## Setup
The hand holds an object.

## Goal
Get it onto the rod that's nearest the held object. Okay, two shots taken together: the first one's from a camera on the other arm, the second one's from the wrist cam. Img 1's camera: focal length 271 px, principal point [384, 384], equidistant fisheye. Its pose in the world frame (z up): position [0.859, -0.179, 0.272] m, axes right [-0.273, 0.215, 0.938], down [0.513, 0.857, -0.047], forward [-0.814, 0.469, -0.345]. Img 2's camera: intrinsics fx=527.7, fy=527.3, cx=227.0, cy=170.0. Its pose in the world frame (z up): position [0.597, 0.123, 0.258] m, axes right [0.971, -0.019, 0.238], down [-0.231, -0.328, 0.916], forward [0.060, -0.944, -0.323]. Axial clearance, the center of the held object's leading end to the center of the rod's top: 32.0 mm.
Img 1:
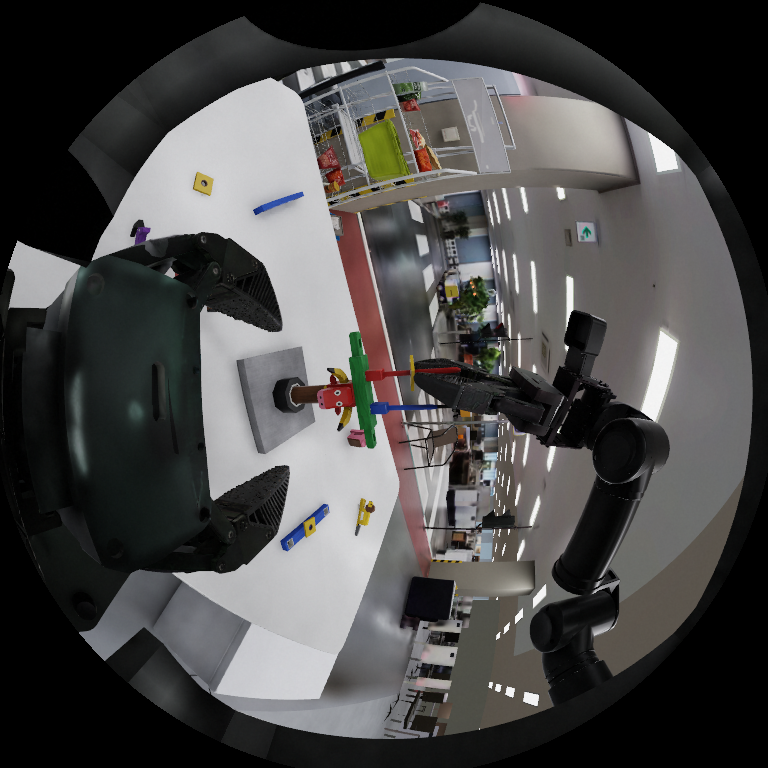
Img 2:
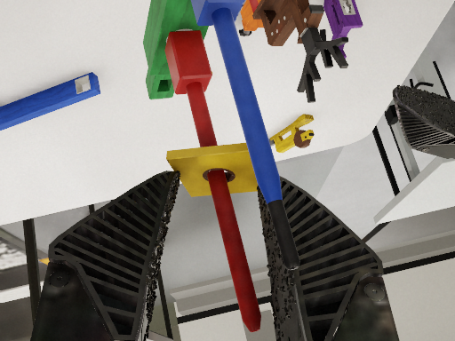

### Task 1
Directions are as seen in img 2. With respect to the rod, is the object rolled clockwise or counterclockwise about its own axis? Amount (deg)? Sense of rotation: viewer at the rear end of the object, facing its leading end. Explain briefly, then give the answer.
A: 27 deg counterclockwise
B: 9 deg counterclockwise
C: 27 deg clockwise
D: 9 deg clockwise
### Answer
Across its leading end, its midline runs from [179, 170] to [259, 163]
Matched to the rod, that would run from [178, 161] to [258, 172]
So it's rolled about 27° counterclockwise
Final answer: A
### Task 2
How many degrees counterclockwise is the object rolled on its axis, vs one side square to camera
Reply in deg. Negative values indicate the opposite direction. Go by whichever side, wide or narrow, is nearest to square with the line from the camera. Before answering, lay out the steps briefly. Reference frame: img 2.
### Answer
Across its leading end, its midline runs from [179, 170] to [259, 163]
Square to the camera, that would run from [177, 165] to [260, 168]
So it's rolled about 15° counterclockwise
Final answer: 15
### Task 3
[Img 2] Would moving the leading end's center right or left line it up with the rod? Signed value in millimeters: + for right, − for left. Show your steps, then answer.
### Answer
Leading end at [219, 167], rod at [193, 86]
Gap along the axis ≈ 32.0 mm
Pushed straight on, it lands at [198, 85]
Its miss has a component of 4.5 px right
Scale that way ≈ 2.79 px/mm
Offset = 4.5 / 2.79 = 1.6 mm
Final answer: -1.6
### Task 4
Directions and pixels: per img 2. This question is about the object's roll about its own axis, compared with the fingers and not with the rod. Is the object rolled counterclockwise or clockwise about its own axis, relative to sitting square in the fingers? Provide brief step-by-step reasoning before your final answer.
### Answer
Across its leading end, its midline runs from [179, 170] to [259, 163]
Square in the fingers, that would run from [177, 164] to [260, 169]
So it's rolled about 19° counterclockwise
Final answer: Counterclockwise
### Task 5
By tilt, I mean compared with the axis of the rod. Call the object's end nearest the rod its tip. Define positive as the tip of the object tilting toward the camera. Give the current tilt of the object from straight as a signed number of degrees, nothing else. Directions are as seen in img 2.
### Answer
-11
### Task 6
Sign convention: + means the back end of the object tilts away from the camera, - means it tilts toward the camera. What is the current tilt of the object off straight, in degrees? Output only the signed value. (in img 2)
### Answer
-11
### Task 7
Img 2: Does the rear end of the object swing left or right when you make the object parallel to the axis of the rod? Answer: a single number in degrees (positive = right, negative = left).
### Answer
14
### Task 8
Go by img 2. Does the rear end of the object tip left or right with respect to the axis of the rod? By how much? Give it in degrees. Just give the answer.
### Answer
Left, 14 deg
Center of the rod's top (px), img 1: [383, 374]
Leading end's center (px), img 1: [410, 373]
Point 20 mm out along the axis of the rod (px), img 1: [400, 373]
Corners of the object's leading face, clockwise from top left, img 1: [409, 355], [411, 371], [410, 391], [409, 374]
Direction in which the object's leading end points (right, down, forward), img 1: [-1.00, 0.03, 0.04]
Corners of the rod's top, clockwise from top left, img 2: [180, 78], [213, 75], [206, 93], [174, 96]
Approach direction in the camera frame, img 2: [-0.24, -0.92, 0.32]
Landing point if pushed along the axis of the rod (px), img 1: [382, 374]
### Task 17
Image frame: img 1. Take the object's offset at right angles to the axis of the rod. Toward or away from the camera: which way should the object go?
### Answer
Away from the camera
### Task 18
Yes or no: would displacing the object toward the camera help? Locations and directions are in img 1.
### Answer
No
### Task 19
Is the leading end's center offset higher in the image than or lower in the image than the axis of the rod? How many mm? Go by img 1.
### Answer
Lower, 0.4 mm
